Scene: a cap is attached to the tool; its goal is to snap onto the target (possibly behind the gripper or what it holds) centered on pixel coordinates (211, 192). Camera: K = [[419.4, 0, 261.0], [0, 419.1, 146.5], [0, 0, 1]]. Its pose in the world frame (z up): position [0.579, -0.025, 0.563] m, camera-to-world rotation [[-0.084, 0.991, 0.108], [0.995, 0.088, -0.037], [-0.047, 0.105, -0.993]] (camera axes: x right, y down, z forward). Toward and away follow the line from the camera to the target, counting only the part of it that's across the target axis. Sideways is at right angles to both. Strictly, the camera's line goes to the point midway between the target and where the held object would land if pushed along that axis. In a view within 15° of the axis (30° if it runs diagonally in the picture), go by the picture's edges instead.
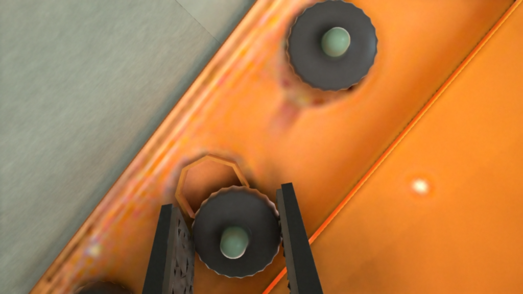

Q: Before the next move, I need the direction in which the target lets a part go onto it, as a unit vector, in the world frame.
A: [0.00, 0.00, -1.00]
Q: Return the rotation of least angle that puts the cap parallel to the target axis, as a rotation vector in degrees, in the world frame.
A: [1, 1, 0]
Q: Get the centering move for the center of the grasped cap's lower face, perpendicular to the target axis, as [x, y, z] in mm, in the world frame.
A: [-13.0, -12.5, 0.0]
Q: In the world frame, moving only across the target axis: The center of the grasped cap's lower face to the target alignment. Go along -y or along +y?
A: -y
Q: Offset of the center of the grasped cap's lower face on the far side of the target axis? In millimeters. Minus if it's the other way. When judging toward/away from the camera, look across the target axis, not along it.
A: +7.2
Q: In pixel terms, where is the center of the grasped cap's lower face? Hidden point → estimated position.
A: (238, 228)
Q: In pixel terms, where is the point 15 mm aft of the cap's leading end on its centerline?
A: (234, 239)
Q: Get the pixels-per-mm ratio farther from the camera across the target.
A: 2.4
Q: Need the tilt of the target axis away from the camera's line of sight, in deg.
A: 15.4
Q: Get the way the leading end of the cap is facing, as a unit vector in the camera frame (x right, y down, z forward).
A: [0.03, -0.10, 0.99]
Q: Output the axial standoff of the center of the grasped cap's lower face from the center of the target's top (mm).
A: 3.1
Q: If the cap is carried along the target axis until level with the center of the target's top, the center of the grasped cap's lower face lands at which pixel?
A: (239, 226)
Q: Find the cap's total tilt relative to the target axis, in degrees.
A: 0.9
